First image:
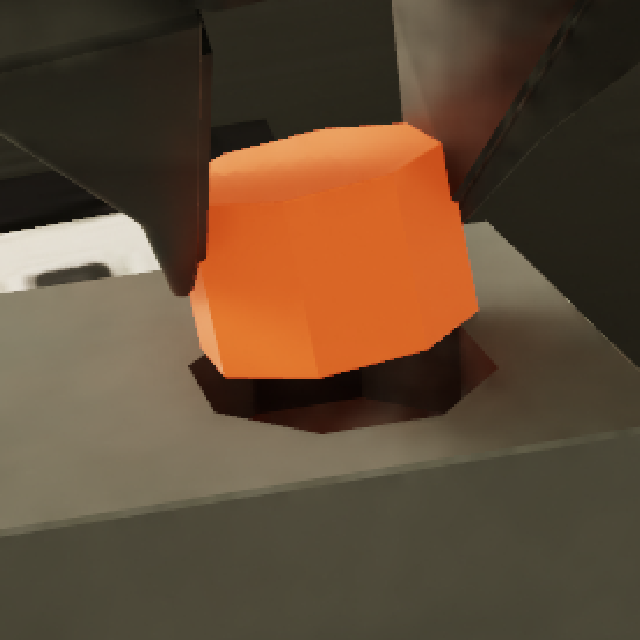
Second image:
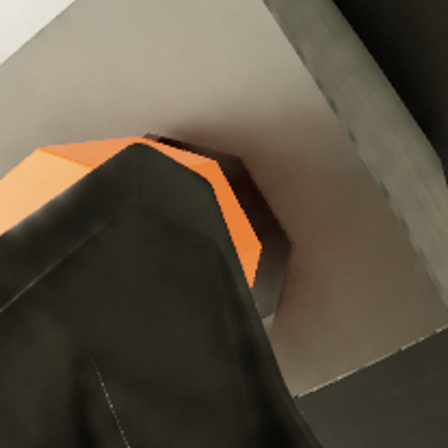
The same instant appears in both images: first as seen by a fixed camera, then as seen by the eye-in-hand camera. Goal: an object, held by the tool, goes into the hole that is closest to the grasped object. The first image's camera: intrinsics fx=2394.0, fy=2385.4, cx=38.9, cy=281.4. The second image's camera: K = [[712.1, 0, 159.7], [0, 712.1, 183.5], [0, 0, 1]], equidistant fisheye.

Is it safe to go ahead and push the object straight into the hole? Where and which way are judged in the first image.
Not yet. Tilt the object's tail end 8° to the right and 6° nearer to the camera, pivoting on its leading end. Shift the object 1.5 mm nearer to the camera. Then guide it straight in.
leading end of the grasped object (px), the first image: (337, 331)
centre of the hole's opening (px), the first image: (340, 366)
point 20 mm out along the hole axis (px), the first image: (331, 200)
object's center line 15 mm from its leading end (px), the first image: (312, 205)
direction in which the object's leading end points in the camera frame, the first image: [0.22, 0.94, 0.25]
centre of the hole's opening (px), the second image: (171, 255)
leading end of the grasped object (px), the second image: (157, 252)
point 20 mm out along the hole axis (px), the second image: (104, 301)
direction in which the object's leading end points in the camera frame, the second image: [0.55, -0.12, 0.83]
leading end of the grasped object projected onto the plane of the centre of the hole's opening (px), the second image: (167, 245)
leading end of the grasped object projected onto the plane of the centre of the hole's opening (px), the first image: (339, 361)
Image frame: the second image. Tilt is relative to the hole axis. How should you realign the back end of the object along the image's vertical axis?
Tilt it down
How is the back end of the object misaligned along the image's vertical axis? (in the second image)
Tilted up
